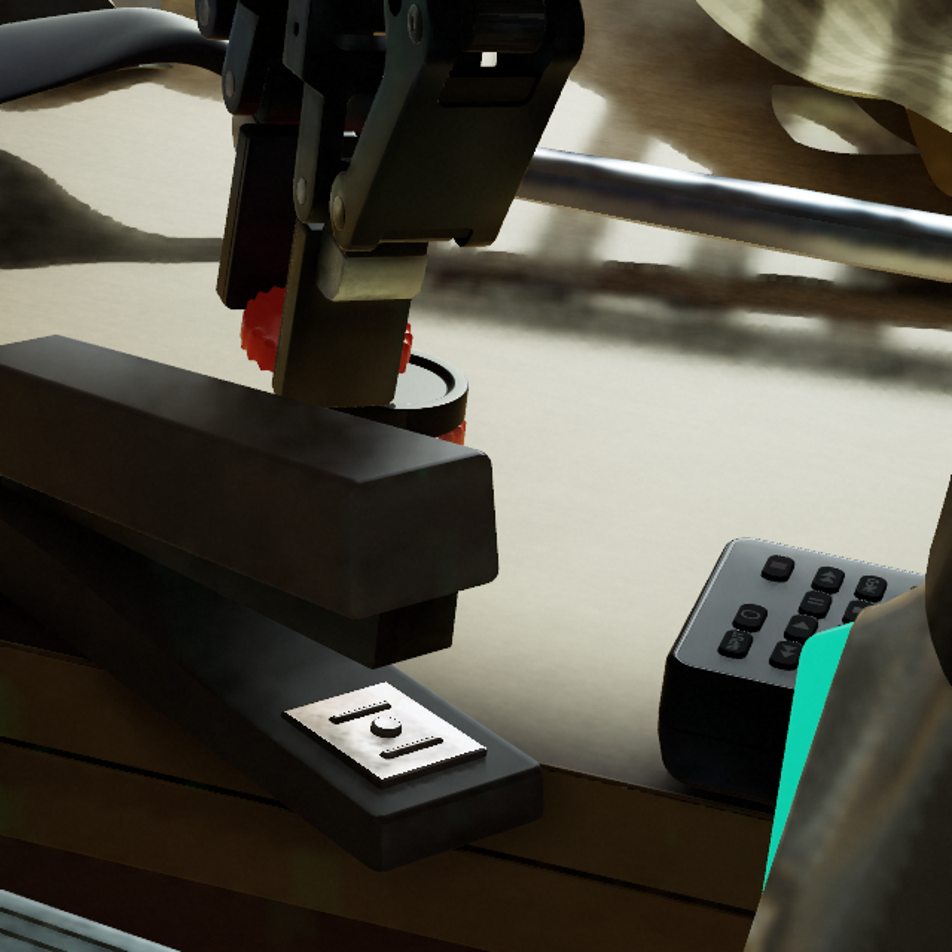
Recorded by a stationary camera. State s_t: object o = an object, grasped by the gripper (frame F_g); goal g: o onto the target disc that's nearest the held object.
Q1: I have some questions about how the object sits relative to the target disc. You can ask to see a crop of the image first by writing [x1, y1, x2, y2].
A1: [20, 140, 560, 680]
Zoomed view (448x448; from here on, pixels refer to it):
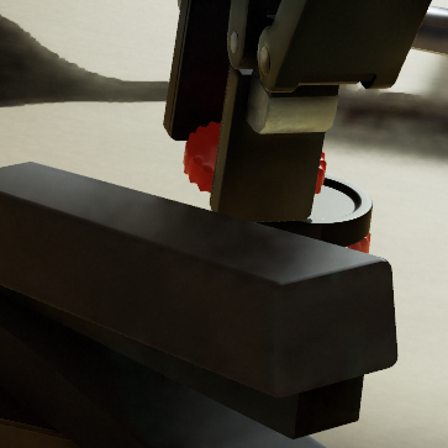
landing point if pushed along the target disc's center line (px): (250, 199)

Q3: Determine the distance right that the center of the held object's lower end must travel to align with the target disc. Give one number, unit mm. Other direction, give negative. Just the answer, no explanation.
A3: 11.9

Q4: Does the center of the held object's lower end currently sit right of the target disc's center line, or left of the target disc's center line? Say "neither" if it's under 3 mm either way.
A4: left
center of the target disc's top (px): (303, 195)

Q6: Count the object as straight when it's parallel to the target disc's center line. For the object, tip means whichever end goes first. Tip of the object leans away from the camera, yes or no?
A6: Yes

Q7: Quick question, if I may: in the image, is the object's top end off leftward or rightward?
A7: It is off 2.6° rightward.

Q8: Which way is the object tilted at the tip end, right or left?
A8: Left
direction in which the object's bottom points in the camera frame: [-0.15, 0.85, 0.50]

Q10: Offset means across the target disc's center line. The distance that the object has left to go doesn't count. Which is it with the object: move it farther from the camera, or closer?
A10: Move it farther from the camera, 5.4 mm.
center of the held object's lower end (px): (252, 176)
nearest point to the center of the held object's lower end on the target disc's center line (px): (306, 172)
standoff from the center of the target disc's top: 5.7 mm
